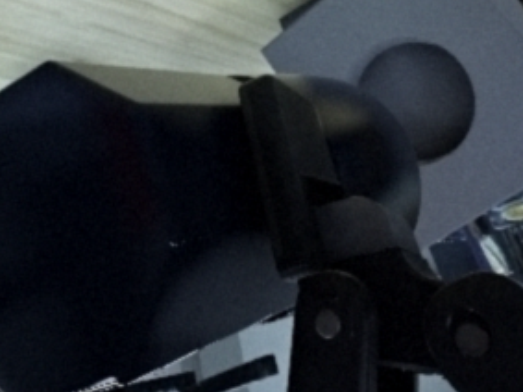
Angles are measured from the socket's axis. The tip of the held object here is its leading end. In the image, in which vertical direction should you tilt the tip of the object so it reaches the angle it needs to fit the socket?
Up

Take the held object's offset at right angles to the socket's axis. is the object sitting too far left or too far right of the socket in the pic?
too far left

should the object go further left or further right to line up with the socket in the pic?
further right

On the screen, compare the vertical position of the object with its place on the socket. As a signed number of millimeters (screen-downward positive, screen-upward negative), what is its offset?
+28.0 mm
